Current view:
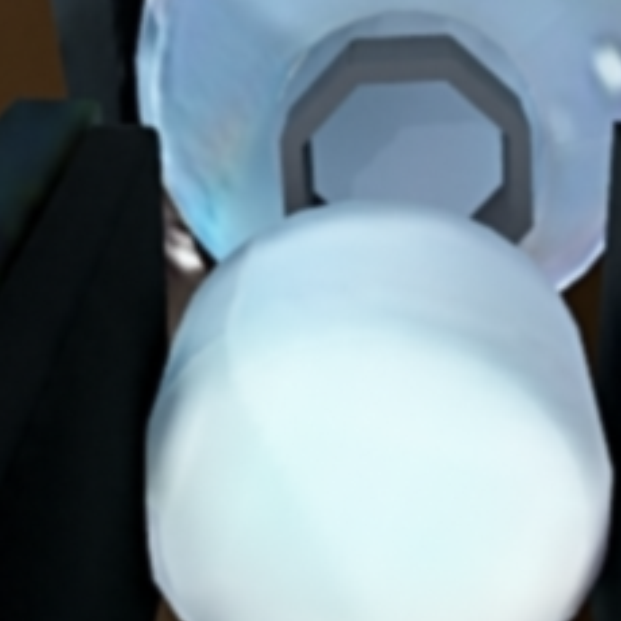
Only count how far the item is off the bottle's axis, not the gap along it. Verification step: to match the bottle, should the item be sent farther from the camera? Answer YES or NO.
NO
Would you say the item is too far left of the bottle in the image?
Yes
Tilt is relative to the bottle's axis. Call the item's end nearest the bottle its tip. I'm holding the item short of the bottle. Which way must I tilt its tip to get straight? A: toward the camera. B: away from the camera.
B
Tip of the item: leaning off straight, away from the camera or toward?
Toward
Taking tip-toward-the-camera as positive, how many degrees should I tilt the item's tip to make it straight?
-5 degrees
